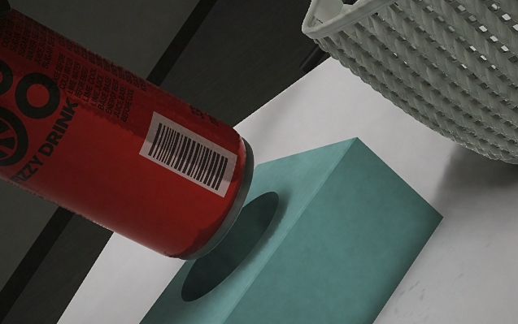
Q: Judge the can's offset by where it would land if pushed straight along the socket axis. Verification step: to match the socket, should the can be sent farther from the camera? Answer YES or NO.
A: YES
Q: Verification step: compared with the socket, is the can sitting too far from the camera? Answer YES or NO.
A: NO
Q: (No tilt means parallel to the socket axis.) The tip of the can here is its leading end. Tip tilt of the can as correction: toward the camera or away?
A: As correction, the tip should be tilted 10.3° toward the camera.
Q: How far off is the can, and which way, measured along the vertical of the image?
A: 10.2 mm toward the top
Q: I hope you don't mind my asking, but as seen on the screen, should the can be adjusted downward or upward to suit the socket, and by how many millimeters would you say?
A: Downward, 10.2 mm
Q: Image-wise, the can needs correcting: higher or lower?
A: Lower
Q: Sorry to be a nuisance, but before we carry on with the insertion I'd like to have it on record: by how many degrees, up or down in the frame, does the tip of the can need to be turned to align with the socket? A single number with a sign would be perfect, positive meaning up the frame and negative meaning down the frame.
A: -13.0°
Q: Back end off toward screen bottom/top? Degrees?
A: Toward screen bottom, 13.0°
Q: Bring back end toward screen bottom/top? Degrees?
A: Toward screen top, 13.0°
